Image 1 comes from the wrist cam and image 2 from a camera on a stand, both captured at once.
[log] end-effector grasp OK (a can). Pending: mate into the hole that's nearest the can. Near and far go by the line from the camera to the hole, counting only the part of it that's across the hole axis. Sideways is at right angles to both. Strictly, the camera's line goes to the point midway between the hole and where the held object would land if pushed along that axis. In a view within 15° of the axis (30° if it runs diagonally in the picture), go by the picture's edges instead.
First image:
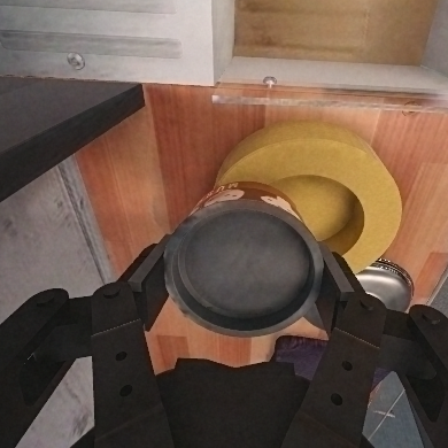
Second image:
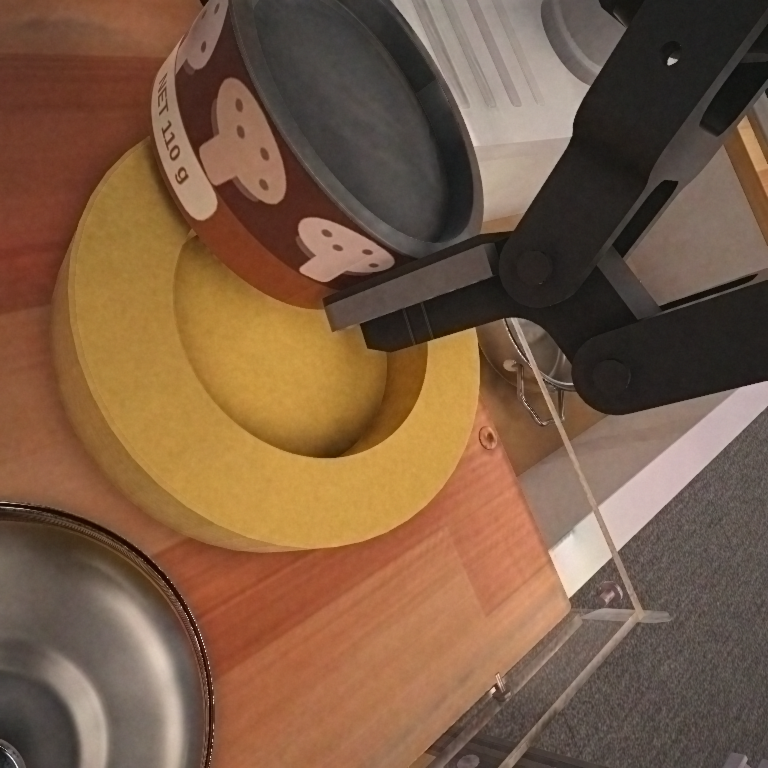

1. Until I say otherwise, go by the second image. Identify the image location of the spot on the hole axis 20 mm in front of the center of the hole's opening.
[363, 284]

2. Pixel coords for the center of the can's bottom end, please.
[279, 179]

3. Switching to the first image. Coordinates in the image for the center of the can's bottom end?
[246, 236]

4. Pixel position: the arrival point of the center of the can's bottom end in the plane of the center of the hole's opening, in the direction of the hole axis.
[247, 224]

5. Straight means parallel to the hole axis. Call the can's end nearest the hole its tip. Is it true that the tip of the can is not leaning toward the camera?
Yes

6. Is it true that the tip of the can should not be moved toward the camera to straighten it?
No

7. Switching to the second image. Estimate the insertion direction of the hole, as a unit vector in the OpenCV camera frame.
[-0.57, 0.25, 0.78]

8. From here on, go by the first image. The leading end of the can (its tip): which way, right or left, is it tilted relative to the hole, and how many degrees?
Left, 2°

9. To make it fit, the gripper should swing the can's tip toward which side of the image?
Right

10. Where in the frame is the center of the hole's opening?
[302, 226]

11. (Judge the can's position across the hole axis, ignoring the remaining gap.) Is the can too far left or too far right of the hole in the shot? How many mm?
Left, 29.7 mm

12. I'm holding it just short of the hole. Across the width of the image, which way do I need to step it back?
To the right.

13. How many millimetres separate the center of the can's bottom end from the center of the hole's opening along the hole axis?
9.1 mm

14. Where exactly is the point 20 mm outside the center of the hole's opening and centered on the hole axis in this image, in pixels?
[306, 254]

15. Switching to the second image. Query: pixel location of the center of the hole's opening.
[316, 316]

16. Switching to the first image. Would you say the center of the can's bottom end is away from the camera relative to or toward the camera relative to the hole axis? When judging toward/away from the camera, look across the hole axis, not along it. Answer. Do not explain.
toward

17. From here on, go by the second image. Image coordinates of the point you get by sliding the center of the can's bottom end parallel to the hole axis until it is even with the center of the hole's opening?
[261, 199]
